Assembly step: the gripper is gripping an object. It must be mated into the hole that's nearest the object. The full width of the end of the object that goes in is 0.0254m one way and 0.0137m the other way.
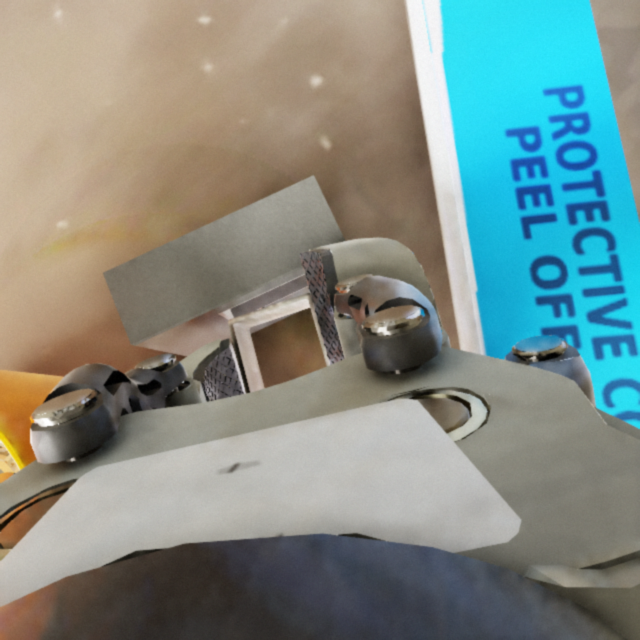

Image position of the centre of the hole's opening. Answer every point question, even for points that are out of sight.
(270, 297)

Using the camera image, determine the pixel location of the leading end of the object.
(275, 309)

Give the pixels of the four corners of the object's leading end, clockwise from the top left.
(227, 320), (310, 291), (320, 299), (243, 325)

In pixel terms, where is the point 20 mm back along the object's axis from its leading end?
(294, 375)

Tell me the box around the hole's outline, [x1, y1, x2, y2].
[222, 272, 313, 319]

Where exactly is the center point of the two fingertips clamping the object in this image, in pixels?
(284, 349)

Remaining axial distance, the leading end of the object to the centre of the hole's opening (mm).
4.0 mm

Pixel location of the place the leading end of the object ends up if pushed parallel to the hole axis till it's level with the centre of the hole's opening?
(269, 297)

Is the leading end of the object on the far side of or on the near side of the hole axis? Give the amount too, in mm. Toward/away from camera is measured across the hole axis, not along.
near side, 0.2 mm

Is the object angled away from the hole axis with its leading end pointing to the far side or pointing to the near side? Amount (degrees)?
0 deg

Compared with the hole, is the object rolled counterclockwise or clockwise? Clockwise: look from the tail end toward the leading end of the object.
counterclockwise

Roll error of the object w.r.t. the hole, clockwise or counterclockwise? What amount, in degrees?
counterclockwise, 8 deg

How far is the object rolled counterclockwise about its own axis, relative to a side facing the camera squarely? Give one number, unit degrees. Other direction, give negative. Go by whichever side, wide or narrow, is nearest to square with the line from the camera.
+14

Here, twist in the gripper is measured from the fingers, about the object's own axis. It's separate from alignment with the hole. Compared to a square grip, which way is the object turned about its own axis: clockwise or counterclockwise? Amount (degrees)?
counterclockwise, 10 deg
